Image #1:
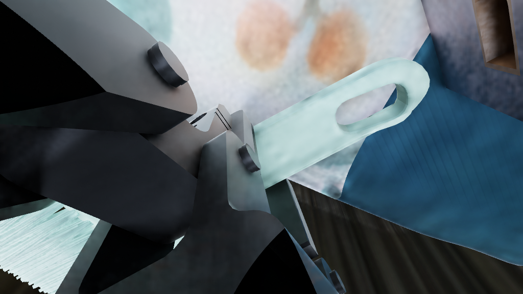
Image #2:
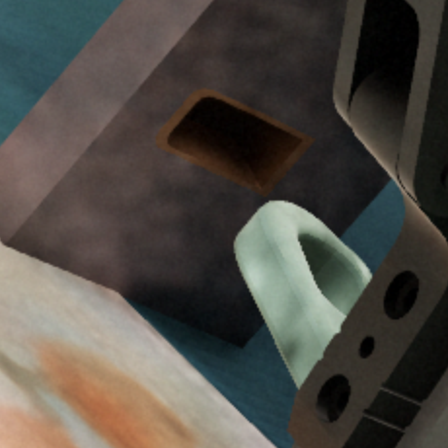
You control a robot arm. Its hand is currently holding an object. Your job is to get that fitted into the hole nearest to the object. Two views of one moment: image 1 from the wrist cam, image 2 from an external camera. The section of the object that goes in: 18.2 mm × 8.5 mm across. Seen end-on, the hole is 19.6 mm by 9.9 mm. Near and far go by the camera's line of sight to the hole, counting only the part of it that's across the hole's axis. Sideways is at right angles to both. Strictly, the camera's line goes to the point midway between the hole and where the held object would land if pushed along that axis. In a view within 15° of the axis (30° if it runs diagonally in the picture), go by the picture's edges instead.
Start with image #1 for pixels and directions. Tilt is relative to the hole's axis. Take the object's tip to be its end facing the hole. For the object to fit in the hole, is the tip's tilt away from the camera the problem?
Yes
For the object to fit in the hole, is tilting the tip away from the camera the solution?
No
